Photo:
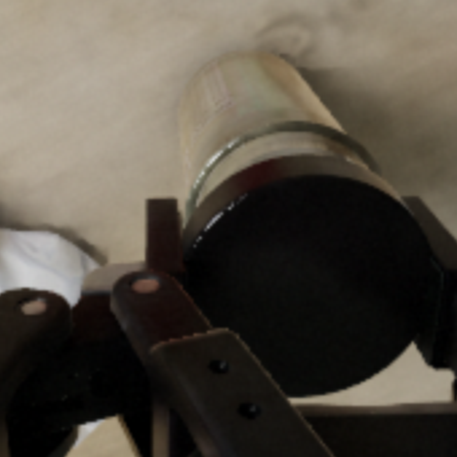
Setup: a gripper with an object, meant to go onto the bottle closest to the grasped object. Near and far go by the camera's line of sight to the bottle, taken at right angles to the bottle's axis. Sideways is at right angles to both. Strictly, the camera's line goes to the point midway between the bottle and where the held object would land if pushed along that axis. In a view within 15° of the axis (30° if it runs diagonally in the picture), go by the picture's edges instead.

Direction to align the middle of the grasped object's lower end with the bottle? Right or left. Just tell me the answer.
right

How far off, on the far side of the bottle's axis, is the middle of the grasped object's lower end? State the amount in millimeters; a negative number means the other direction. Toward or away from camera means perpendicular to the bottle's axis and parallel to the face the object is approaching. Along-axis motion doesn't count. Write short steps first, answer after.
Leading end at [296, 266], bottle at [294, 237]
Gap along the axis ≈ 20.4 mm
Pushed straight on, it lands at [279, 224]
Its miss has a component of 17.6 px toward the camera
Scale that way ≈ 3.83 px/mm
Offset = 17.6 / 3.83 = 4.6 mm
Final answer: -4.6

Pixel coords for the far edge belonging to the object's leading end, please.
[332, 358]

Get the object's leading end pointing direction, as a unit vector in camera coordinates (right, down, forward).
[-0.01, -0.40, 0.92]

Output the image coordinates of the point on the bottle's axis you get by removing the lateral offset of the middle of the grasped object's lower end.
[312, 281]
